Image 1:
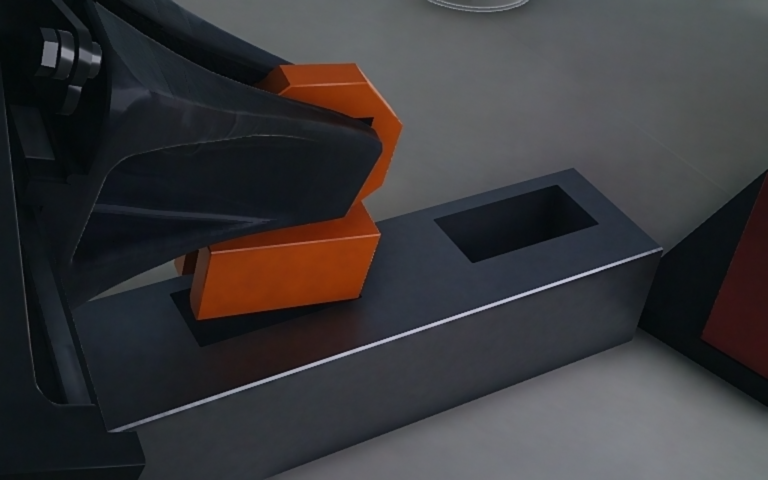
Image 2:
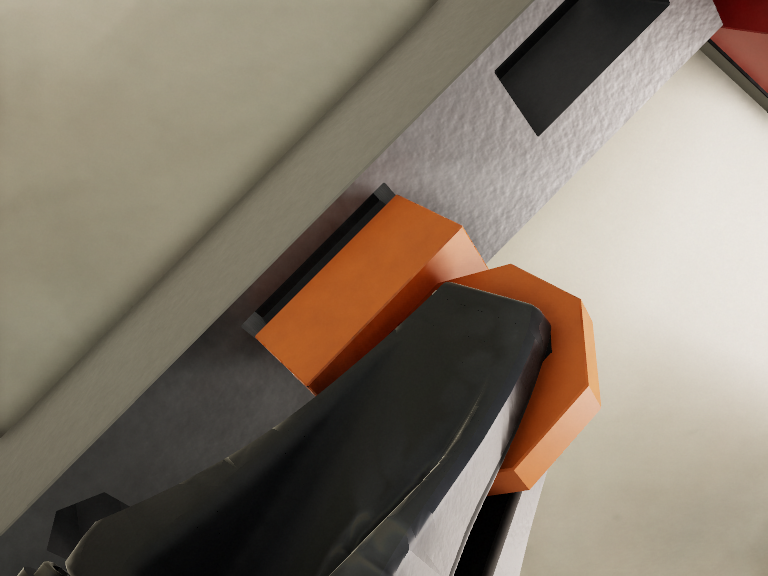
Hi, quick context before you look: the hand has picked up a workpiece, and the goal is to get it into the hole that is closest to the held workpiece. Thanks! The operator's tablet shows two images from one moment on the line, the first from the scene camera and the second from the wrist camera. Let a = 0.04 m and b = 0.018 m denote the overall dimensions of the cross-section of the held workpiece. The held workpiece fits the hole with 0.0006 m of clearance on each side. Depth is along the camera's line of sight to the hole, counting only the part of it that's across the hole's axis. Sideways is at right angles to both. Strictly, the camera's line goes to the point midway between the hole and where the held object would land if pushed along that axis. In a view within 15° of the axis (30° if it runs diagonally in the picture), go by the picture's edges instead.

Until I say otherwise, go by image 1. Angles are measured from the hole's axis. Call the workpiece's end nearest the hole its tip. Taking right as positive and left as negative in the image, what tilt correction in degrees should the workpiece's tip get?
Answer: 9°
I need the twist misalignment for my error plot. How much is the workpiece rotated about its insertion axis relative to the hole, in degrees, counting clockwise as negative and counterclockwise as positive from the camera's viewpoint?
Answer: -5°
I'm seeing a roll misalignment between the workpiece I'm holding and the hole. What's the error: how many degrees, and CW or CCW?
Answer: 5° CW
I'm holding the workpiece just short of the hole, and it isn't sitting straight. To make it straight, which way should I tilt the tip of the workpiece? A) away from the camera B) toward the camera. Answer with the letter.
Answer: B
